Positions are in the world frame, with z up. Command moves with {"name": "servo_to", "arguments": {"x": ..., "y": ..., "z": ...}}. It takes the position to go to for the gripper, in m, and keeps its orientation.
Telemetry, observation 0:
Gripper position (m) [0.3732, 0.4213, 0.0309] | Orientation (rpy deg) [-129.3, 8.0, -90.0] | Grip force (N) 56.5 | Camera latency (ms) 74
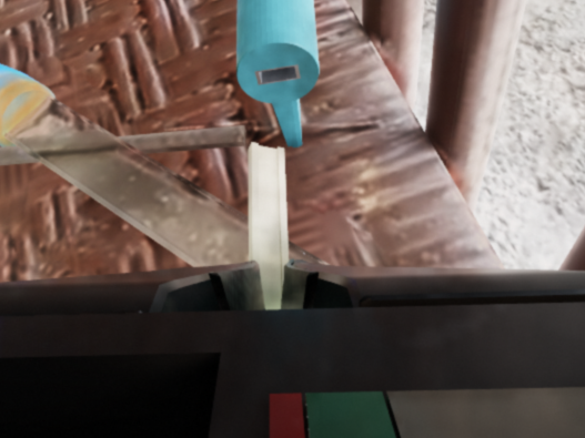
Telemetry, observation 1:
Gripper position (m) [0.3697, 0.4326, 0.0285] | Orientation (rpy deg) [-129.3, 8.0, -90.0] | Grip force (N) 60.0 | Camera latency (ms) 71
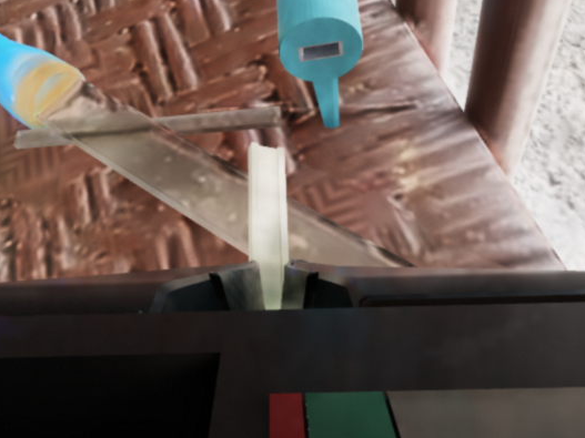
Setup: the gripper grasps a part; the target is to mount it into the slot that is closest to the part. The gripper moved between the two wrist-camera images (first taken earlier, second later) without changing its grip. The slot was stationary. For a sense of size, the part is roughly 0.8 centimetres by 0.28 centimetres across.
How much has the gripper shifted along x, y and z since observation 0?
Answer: [-0.0035, 0.0113, -0.0024]
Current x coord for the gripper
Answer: 0.3697 m
